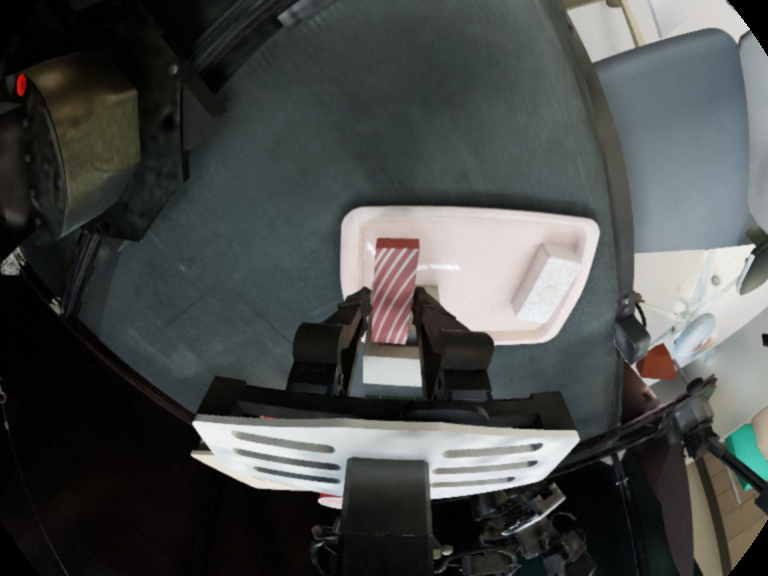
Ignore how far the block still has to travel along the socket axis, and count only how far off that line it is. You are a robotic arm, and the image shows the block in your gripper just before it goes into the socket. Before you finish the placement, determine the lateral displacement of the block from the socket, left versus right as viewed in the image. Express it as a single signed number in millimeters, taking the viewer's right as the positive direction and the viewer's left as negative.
-10 mm
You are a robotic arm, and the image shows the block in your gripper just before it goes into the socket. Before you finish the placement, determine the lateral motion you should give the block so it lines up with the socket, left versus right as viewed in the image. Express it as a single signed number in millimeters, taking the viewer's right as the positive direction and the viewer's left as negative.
+10 mm
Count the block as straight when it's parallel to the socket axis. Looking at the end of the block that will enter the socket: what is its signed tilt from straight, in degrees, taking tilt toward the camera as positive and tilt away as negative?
2°
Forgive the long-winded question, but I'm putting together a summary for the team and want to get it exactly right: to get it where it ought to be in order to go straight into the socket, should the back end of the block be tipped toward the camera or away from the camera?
Toward
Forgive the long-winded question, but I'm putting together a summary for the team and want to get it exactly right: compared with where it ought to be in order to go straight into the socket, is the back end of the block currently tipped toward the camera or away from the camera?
Away
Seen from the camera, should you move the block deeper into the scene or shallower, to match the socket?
Deeper
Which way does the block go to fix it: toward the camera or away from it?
Away from the camera, 3 mm.
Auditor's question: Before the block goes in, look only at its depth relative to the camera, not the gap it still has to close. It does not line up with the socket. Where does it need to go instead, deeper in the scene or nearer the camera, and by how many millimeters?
Deeper in the scene, 3 mm
